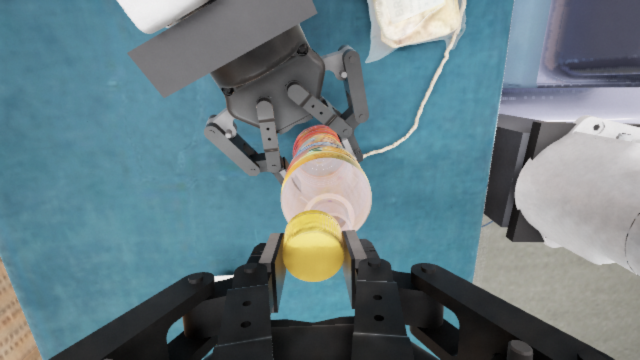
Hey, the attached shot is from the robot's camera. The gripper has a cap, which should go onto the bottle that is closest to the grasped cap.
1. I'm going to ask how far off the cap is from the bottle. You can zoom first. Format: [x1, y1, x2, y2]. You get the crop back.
[250, 180, 370, 300]
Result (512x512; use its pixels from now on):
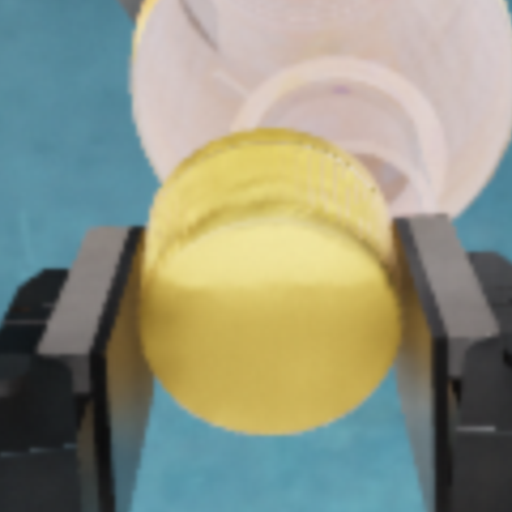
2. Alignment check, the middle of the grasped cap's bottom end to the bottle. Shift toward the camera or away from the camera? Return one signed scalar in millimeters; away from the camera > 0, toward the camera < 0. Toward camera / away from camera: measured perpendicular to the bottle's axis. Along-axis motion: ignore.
3
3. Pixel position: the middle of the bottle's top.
(343, 227)
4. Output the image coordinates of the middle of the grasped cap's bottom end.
(269, 238)
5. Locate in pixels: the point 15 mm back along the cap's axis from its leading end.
(271, 304)
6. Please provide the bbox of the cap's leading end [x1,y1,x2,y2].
[147, 127, 389, 342]
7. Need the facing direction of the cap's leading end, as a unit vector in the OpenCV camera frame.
[-0.04, -0.33, 0.94]
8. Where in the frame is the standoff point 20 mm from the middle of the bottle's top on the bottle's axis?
(352, 308)
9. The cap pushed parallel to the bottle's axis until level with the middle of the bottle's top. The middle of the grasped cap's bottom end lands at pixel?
(269, 211)
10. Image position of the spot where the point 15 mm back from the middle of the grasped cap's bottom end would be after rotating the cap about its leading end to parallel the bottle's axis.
(268, 302)
